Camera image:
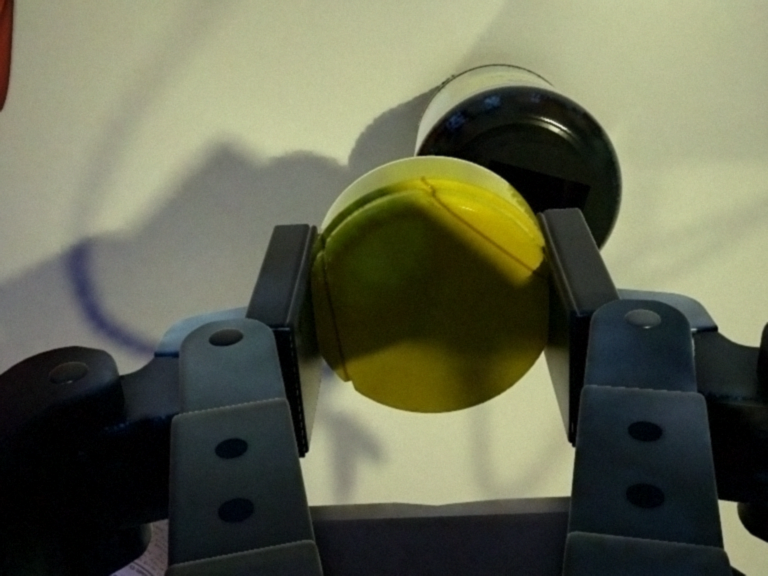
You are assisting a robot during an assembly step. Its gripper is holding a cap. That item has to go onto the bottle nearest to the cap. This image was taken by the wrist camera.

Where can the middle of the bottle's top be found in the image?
(525, 222)

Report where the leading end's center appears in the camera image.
(429, 266)

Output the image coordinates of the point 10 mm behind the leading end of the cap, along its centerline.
(430, 292)

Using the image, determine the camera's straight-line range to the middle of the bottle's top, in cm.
18.8 cm

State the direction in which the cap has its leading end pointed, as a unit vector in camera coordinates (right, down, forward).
[0.04, -0.45, 0.89]

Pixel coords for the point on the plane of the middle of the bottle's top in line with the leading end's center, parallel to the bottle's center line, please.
(431, 222)

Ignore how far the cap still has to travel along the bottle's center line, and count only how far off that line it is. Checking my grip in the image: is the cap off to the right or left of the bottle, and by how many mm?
Left, 19.4 mm

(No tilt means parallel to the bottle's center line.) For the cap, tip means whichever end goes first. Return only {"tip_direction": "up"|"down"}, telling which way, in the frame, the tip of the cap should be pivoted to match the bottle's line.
{"tip_direction": "down"}

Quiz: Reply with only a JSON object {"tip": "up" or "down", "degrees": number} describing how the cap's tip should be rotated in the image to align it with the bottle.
{"tip": "down", "degrees": 9}

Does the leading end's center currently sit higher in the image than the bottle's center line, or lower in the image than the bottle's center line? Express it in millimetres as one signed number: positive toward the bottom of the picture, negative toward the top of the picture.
0.3

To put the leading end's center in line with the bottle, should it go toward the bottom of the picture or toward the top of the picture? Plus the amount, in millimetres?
0.3 mm up

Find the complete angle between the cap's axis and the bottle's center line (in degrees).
9
